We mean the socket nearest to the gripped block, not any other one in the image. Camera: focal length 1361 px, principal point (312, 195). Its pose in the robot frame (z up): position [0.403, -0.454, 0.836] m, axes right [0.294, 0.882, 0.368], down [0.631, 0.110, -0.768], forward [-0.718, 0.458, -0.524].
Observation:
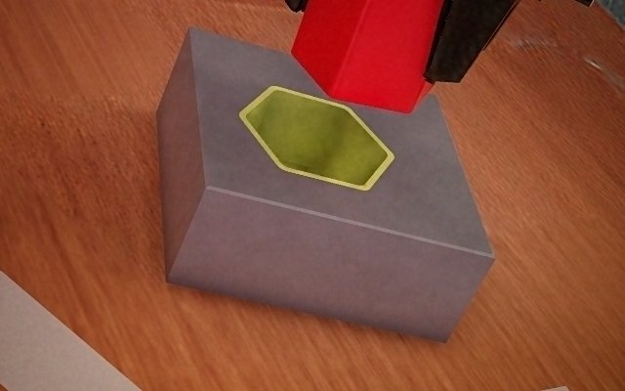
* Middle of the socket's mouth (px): (316, 136)
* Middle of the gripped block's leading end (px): (361, 68)
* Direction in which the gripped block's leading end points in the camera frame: [-0.30, 0.77, 0.56]
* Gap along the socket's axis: 24.2 mm
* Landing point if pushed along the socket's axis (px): (329, 136)
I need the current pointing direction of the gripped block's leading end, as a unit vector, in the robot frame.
[0.00, 0.08, -1.00]
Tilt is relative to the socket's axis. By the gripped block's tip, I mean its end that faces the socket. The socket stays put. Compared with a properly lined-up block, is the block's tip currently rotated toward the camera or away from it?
The tip is rotated 2° away from the camera.
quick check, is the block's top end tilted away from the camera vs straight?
no
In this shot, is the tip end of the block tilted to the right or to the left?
It's tilted to the right.
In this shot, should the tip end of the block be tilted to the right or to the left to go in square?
It should be tilted to the left.
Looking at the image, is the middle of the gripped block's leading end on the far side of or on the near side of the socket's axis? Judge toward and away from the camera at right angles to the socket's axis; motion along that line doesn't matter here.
Far side
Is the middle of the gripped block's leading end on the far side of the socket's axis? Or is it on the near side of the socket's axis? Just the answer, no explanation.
Far side
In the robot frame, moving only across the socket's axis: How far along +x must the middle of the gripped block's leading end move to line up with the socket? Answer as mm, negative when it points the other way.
0.7
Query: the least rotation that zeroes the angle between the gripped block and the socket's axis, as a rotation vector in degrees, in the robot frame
[-4, 0, 0]
